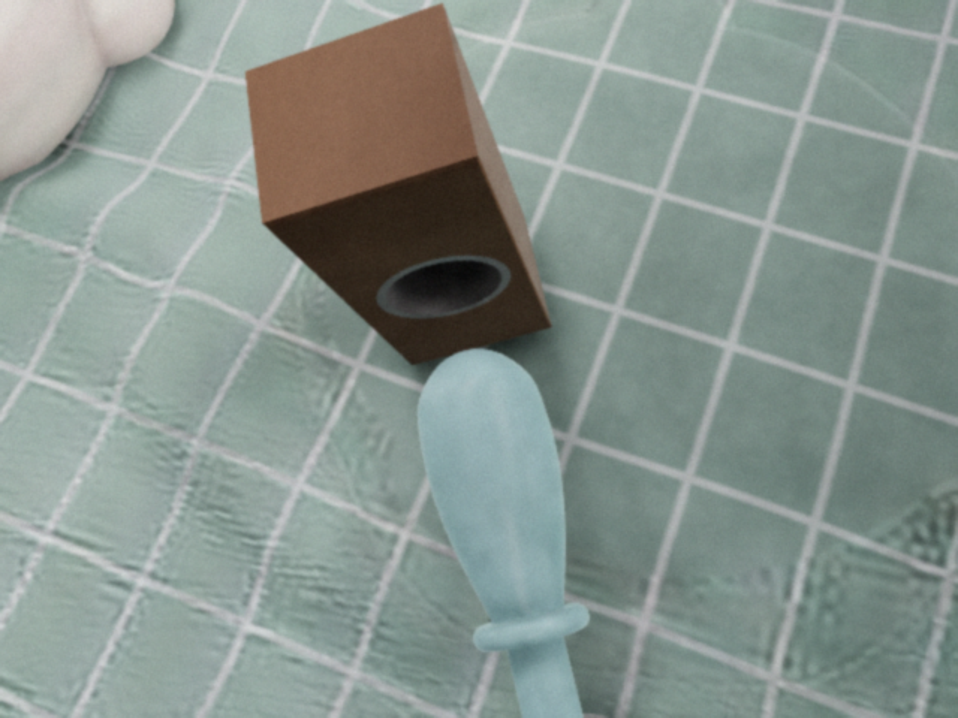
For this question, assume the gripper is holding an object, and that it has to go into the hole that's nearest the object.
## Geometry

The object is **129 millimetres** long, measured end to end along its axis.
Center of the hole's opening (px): (444,289)
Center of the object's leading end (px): (465,352)
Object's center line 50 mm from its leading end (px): (513,554)
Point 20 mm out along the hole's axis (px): (457,354)
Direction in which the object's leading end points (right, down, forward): [-0.22, -0.94, 0.25]
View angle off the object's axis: 75 degrees
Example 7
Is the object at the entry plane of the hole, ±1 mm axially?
No
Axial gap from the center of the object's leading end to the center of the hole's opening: 26 mm
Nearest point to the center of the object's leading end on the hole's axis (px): (461,375)
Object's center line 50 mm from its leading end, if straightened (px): (506,553)
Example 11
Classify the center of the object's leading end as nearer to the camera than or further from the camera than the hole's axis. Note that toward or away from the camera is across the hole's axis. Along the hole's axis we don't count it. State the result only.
Nearer
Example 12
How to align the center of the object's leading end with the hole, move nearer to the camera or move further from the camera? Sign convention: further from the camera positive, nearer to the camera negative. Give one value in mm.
17
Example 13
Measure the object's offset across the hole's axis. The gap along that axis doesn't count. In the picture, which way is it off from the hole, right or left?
right
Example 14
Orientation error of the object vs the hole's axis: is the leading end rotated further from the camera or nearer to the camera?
Nearer
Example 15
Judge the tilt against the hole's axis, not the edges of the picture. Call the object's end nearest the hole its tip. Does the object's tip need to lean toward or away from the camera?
It needs to lean away from the camera.
